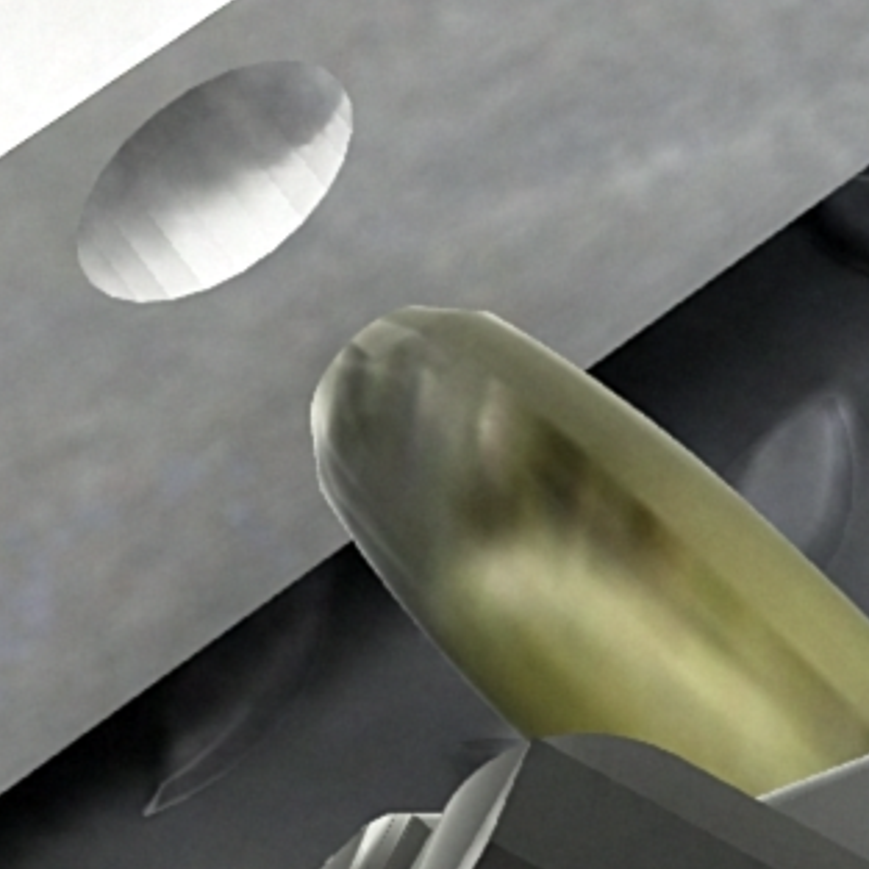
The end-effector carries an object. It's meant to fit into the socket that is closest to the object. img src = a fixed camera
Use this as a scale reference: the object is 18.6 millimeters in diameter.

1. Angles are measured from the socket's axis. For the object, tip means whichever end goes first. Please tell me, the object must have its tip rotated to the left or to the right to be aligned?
To the right.
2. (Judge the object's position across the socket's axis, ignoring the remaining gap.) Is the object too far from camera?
Yes
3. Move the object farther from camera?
No
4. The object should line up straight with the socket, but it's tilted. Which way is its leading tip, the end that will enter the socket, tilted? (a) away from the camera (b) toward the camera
b
